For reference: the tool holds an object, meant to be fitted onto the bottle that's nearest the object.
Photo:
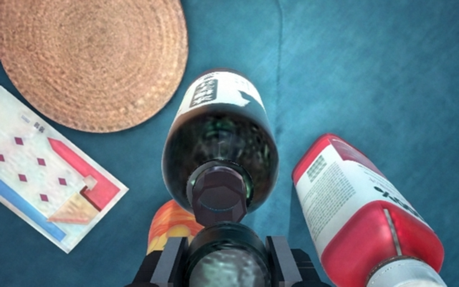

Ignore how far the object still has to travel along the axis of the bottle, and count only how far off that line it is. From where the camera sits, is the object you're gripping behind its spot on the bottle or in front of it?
Behind
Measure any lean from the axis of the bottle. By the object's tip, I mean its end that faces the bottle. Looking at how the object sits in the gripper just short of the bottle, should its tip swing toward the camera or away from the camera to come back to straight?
Its tip should swing 9° toward the camera.
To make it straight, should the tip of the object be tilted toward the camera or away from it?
The tip should be tilted 9° toward the camera.
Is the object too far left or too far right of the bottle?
right
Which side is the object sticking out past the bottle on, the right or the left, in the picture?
right
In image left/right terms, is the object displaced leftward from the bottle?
No
